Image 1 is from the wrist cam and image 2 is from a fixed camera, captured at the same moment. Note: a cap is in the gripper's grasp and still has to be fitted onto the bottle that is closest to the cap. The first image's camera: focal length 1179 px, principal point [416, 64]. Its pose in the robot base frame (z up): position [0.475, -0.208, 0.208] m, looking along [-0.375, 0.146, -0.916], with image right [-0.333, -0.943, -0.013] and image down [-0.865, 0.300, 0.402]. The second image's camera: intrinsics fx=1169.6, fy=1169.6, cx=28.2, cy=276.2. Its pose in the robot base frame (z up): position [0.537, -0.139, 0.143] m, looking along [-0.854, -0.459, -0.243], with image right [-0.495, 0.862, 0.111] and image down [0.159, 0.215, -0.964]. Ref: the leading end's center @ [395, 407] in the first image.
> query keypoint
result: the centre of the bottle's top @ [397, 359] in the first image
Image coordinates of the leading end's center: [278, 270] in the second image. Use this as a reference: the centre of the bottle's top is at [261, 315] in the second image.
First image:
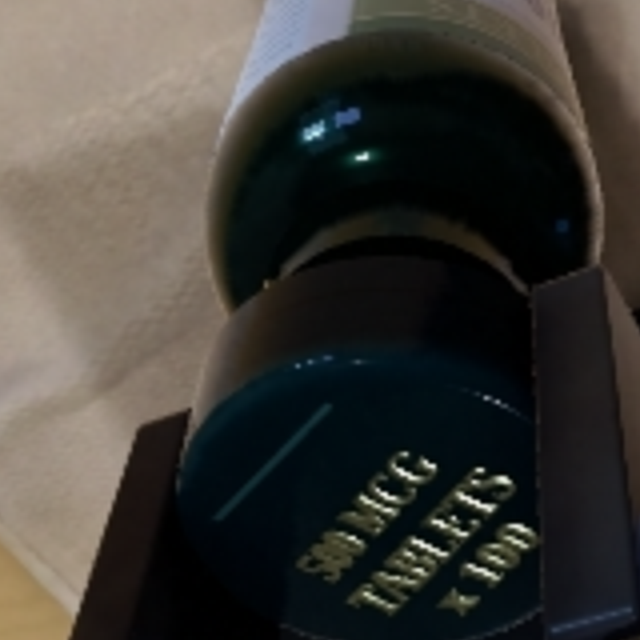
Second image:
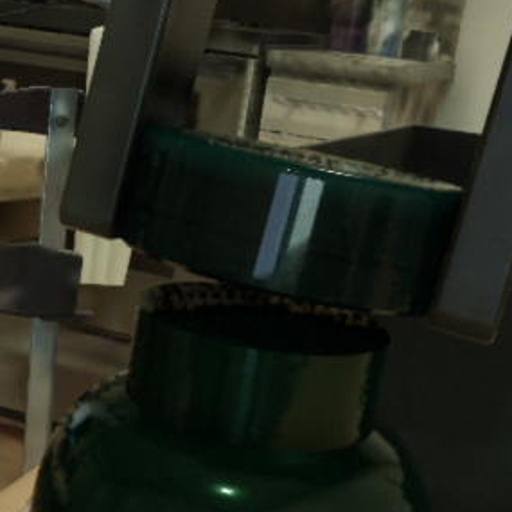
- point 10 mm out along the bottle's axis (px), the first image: [394, 424]
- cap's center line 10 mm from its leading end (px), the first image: [391, 486]
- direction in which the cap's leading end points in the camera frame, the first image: [0.02, -0.49, 0.87]
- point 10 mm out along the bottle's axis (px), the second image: [275, 235]
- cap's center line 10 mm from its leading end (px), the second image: [297, 190]
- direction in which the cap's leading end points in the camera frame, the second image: [-0.19, 0.96, 0.18]
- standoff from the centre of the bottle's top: 5.5 mm
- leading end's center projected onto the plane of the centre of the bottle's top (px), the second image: [270, 313]
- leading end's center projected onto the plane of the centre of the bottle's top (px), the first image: [396, 372]
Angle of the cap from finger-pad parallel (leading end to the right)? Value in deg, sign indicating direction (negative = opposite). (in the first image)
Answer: -2
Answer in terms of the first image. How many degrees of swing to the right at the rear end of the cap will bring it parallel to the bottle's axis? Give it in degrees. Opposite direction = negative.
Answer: 0
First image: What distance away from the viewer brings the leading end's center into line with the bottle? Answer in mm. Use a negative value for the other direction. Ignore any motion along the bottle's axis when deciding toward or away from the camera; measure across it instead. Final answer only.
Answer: -1.7
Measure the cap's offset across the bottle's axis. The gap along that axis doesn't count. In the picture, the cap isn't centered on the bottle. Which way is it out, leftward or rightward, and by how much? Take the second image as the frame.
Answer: Rightward, 1.0 mm
